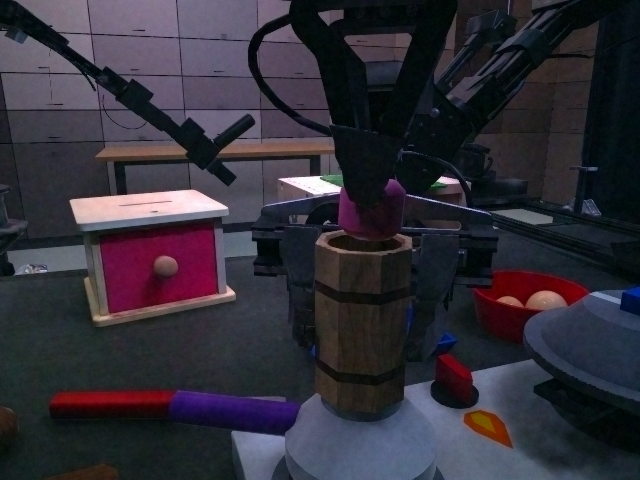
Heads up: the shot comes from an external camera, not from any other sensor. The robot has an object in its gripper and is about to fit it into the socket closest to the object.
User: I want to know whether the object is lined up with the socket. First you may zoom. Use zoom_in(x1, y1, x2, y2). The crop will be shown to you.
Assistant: zoom_in(270, 180, 420, 330)
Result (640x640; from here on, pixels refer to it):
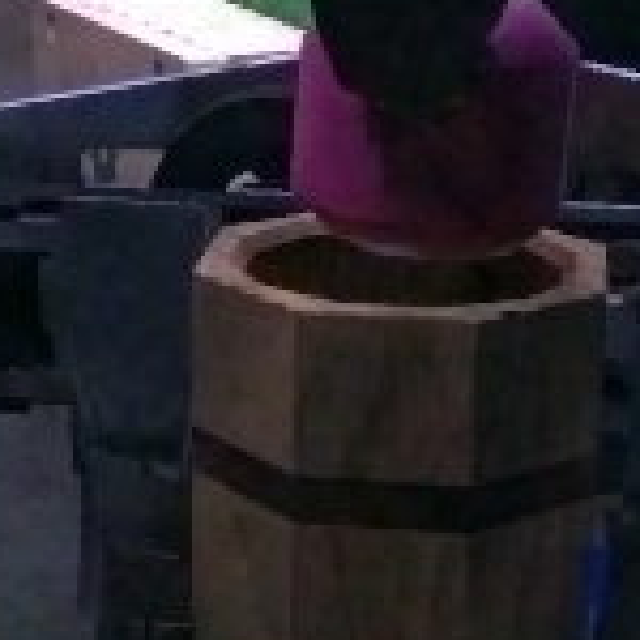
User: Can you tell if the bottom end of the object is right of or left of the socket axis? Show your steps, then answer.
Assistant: Leading end at [424, 236], socket at [405, 258]
Gap along the axis ≈ 2.7 mm
Pushed straight in, it lands at [423, 261]
Its miss has a component of 17.8 px right
Scale that way ≈ 9.57 px/mm
Offset = 17.8 / 9.57 = 1.9 mm
Answer: Right
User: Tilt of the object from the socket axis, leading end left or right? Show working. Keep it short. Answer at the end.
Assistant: Leading end at [424, 236]
10 mm back along its center line: [432, 142]
If it were straight, that would be at [426, 142]
The difference has a component of 6.4 px right
At about 9.75 px/mm, that's 6.4 / 9.75 = 0.7 mm
Its upper end leans asin(0.7 / 10) = 4° that way, so its leading end points left
Answer: Left
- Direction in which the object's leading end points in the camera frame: [-0.06, 0.96, 0.27]
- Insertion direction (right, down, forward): [0.00, 0.97, 0.26]
